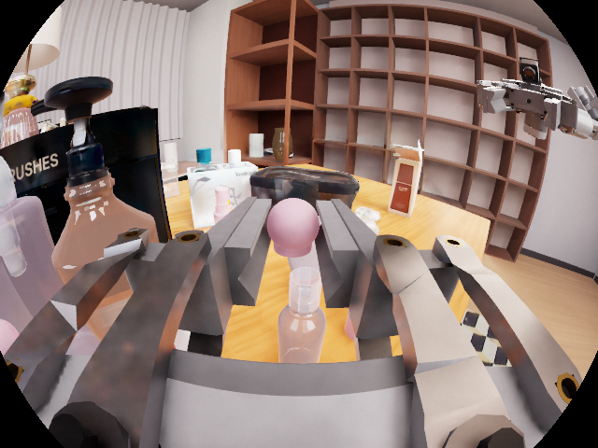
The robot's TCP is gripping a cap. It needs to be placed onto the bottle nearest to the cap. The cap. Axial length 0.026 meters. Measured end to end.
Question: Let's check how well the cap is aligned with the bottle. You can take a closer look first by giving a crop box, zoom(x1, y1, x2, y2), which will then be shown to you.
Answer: zoom(220, 170, 370, 320)
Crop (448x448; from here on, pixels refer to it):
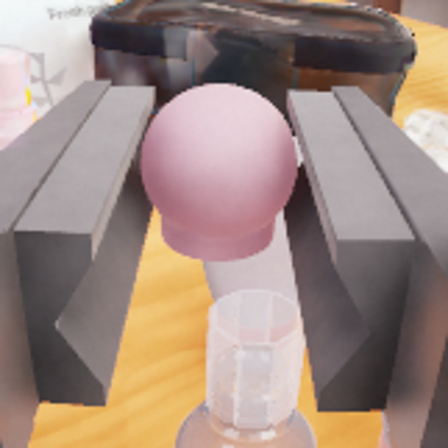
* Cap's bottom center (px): (217, 232)
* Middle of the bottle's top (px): (256, 315)
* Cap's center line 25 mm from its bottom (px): (220, 92)
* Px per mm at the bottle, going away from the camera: 3.4
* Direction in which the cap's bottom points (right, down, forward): [-0.03, 0.92, 0.40]
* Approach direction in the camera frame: [-0.04, 0.91, 0.42]
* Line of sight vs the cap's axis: 60°
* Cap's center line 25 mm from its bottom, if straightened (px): (222, 93)
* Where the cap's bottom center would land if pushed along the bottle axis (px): (214, 308)
